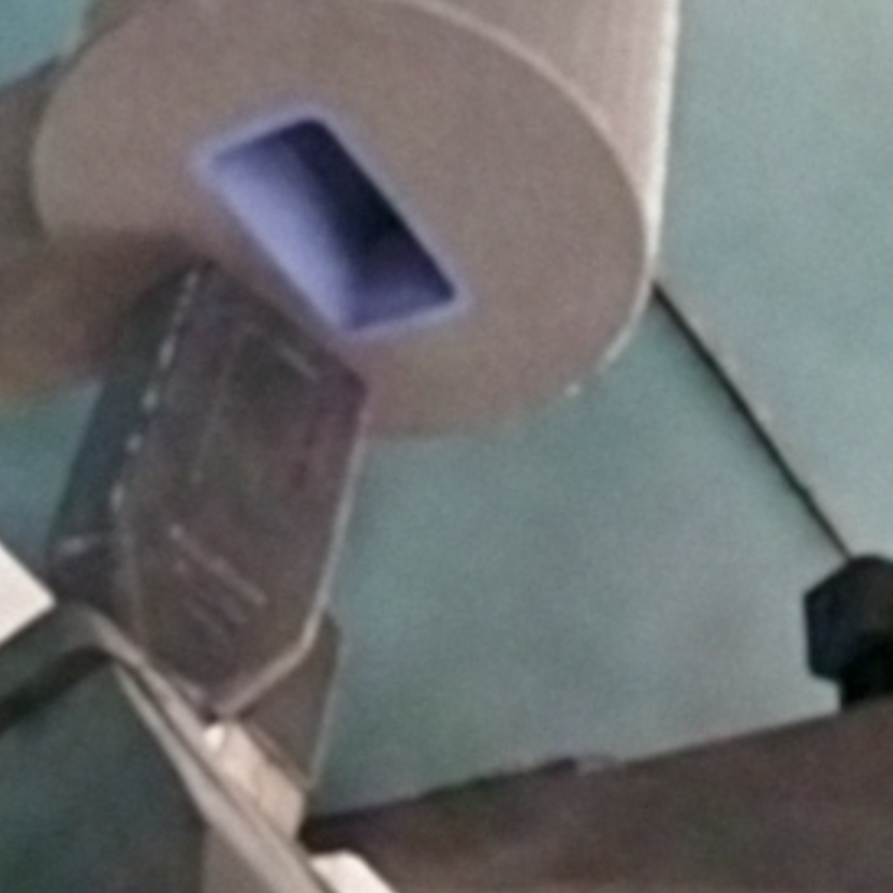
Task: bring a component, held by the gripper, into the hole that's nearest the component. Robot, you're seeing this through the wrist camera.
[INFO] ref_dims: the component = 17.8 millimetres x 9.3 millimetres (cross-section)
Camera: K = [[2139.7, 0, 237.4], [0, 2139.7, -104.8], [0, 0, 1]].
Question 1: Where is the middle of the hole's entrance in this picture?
x=331, y=229
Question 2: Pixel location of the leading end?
x=253, y=341
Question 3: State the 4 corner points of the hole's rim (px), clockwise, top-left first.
x=194, y=160, x=318, y=112, x=466, y=298, x=343, y=338
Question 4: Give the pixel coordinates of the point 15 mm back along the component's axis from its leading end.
x=203, y=505
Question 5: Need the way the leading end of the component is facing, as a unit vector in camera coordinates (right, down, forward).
[0.23, -0.57, 0.78]
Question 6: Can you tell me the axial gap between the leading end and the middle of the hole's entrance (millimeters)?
2
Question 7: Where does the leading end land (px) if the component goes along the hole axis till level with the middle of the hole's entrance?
x=259, y=319
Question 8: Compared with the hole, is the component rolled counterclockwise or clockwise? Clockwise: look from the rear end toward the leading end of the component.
counterclockwise
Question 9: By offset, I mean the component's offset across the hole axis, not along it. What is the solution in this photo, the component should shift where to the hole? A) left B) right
B
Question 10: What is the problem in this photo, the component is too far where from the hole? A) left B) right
A
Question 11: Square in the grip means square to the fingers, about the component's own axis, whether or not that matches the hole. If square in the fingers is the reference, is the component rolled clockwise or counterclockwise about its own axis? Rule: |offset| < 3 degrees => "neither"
counterclockwise
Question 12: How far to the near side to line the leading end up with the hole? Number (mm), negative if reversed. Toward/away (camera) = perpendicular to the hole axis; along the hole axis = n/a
+11
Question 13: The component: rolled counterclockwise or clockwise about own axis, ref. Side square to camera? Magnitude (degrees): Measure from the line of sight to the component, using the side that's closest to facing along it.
30 degrees clockwise
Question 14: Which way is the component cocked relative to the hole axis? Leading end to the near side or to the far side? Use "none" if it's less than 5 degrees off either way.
none
